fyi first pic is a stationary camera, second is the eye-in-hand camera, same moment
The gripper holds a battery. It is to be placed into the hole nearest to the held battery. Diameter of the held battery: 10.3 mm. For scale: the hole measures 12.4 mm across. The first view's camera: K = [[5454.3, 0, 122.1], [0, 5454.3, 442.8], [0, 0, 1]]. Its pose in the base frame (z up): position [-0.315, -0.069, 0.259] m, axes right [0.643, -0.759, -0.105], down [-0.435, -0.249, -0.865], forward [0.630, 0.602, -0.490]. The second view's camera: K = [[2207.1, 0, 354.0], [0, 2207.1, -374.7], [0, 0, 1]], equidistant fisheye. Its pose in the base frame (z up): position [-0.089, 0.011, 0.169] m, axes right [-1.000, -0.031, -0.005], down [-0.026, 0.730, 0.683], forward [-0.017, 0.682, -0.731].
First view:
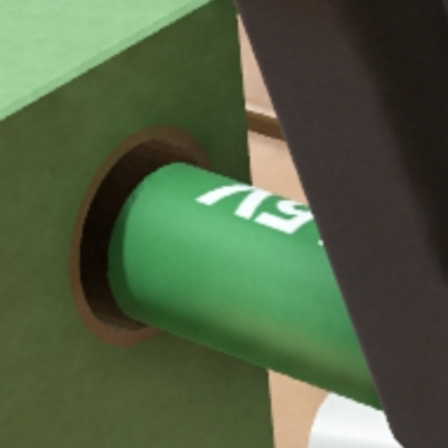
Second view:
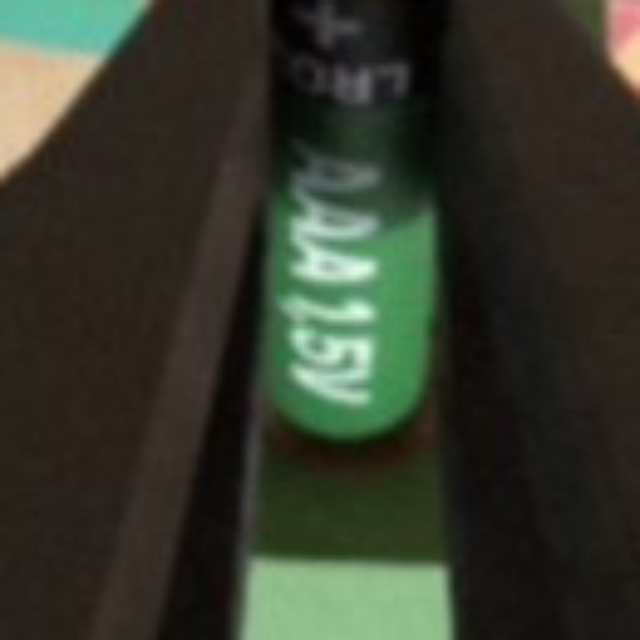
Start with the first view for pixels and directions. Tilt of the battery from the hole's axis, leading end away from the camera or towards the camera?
Towards

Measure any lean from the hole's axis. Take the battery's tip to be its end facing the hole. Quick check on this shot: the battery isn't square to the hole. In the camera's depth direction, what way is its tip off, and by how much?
Toward the camera, 2°

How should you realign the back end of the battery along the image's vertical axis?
Tilt it up

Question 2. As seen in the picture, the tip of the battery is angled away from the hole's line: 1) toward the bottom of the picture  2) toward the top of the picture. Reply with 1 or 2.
2
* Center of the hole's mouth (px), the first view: [144, 235]
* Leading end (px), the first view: [154, 239]
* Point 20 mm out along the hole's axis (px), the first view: [396, 310]
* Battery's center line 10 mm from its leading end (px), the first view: [279, 284]
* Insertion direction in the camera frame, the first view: [-0.76, -0.25, 0.60]
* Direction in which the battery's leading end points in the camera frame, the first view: [-0.77, -0.30, 0.56]
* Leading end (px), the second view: [344, 372]
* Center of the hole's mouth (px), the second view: [349, 380]
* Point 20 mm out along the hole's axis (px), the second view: [359, 219]
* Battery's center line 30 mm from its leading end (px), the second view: [355, 83]
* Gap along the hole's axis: 0.5 mm
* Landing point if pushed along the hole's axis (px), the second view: [344, 376]
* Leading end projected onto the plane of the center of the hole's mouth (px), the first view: [148, 237]
